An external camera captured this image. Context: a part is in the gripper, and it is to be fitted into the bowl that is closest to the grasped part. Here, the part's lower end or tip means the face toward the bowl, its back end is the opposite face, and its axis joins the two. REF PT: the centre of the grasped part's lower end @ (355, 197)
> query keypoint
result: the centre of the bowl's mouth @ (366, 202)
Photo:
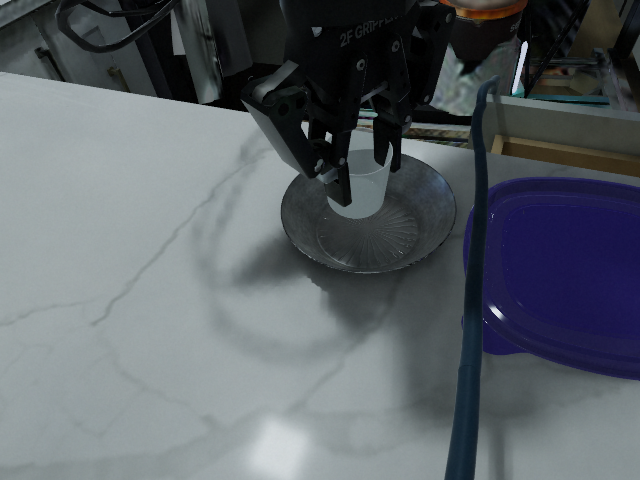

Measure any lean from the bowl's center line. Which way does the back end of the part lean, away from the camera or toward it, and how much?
Toward the camera, 6 degrees.
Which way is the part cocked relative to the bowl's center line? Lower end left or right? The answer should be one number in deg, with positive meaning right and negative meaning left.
-3
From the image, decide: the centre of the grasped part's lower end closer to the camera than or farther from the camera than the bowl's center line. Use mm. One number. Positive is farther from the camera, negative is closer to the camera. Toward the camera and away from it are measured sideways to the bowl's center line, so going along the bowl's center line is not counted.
1
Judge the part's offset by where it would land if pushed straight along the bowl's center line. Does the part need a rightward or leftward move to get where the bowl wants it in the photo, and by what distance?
Rightward, 8 mm
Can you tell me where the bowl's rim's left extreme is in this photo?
(282, 205)
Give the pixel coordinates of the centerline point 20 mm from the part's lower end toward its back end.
(356, 179)
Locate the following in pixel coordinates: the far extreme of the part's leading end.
(355, 176)
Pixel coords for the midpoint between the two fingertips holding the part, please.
(362, 184)
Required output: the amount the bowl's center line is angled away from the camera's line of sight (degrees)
46
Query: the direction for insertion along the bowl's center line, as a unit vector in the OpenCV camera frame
[0.09, 0.66, 0.75]
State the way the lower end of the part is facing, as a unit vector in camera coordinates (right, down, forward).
[0.03, 0.58, 0.82]
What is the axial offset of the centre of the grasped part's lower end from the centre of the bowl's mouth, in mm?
5
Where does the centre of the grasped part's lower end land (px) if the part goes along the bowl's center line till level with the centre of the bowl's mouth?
(355, 202)
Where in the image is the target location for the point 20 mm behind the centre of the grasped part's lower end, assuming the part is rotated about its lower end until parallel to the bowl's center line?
(354, 177)
